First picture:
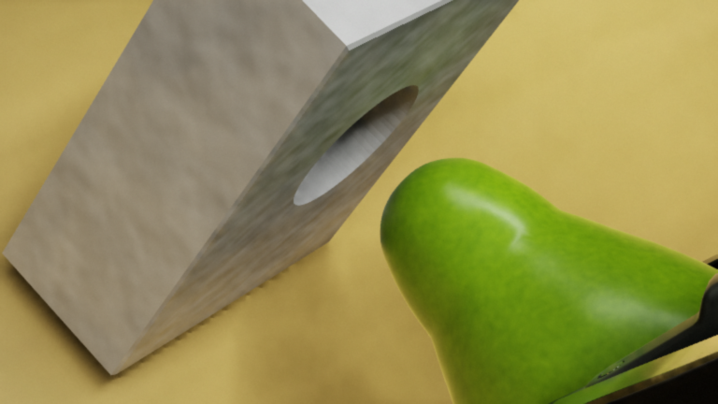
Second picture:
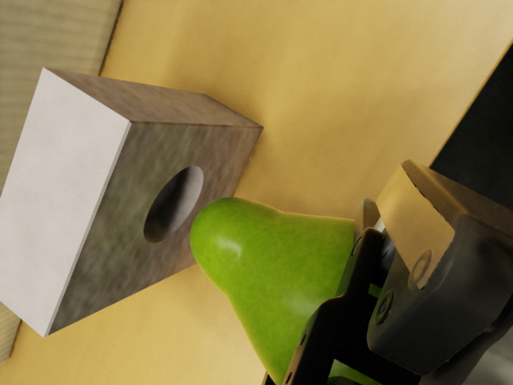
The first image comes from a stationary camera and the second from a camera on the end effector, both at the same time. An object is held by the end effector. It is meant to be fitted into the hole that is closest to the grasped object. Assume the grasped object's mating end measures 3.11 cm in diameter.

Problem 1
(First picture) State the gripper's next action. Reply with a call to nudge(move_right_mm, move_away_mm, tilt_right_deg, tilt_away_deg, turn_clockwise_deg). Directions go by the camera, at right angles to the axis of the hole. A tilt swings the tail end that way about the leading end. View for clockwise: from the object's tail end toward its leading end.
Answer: nudge(-2.1, -1.1, -1, 1, 0)
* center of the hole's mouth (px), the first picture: [356, 145]
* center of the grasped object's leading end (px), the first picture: [405, 182]
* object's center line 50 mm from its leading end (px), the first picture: [575, 354]
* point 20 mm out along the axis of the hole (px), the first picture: [421, 214]
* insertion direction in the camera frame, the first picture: [-0.68, -0.71, 0.18]
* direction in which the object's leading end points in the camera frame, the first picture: [-0.69, -0.70, 0.19]
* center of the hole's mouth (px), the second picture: [175, 205]
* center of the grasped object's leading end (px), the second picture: [200, 217]
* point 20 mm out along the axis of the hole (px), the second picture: [214, 231]
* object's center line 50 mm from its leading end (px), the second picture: [309, 290]
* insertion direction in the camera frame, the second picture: [-0.82, -0.50, 0.29]
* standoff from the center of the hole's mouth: 12.5 mm
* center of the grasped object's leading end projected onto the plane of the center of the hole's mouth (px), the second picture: [175, 200]
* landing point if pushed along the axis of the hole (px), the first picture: [364, 139]
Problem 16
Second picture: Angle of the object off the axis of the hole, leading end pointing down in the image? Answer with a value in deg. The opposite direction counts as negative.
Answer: 0
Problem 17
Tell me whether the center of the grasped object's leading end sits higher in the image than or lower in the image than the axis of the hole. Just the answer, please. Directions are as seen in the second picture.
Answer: higher
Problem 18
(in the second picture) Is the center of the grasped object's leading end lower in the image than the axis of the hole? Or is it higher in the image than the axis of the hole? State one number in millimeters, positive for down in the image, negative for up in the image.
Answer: -1.6
